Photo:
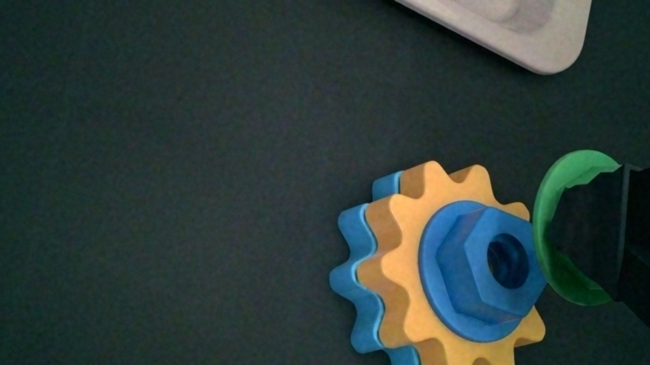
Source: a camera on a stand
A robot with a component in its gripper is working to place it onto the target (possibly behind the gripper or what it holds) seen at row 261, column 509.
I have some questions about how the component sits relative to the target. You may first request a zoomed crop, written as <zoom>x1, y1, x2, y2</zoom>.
<zoom>370, 85, 650, 365</zoom>
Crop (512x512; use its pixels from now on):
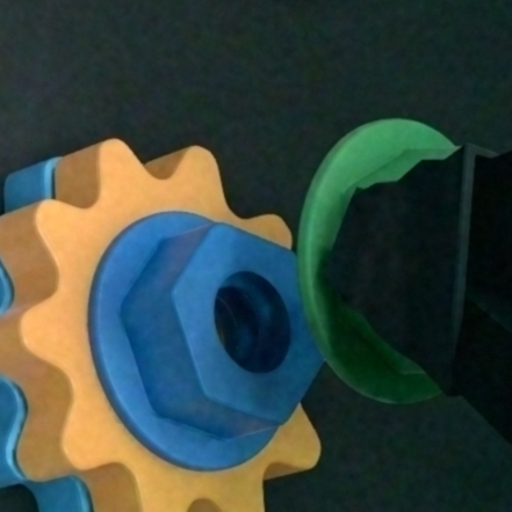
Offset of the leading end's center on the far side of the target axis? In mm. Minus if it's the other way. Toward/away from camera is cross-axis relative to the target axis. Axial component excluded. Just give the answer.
1
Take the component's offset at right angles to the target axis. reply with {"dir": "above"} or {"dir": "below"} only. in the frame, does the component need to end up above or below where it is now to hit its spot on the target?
{"dir": "below"}
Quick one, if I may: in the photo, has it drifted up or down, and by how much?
Up, 3 mm
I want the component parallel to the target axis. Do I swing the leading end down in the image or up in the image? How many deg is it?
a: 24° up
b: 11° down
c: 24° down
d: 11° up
b
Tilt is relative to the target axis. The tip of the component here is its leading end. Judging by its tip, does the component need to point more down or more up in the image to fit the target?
down
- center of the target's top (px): [254, 322]
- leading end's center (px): [391, 261]
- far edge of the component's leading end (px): [482, 235]
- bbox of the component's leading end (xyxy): [294, 119, 483, 402]
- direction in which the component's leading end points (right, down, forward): [-0.64, 0.04, 0.77]
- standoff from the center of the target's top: 24 mm
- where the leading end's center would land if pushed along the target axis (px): [255, 301]
